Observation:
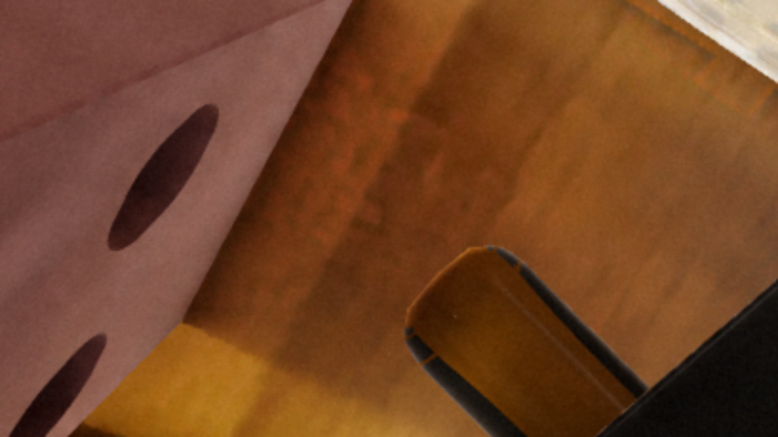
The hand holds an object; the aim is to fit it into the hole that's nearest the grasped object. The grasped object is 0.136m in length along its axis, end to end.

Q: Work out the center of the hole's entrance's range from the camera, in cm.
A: 10.3 cm
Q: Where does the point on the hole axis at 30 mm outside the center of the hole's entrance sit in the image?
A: (414, 313)
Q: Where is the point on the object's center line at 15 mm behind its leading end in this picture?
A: (528, 368)
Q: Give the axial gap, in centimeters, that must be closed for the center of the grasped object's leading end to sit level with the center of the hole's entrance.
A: 3.0 cm
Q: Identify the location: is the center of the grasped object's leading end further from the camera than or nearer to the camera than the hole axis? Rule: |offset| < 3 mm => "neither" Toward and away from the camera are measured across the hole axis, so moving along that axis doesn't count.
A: neither
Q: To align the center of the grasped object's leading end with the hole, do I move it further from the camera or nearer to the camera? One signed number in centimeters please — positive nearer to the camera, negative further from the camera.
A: 0.1
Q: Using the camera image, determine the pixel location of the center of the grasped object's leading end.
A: (435, 275)
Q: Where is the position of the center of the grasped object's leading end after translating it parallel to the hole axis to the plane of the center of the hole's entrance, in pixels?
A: (195, 140)
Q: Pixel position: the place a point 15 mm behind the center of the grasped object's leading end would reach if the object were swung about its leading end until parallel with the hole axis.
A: (549, 339)
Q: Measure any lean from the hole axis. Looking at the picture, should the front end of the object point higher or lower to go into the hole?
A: lower
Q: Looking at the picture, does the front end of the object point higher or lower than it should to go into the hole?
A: higher
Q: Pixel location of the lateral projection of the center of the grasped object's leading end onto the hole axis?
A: (414, 313)
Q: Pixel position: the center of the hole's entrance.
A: (166, 176)
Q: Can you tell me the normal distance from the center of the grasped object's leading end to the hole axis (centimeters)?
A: 0.5
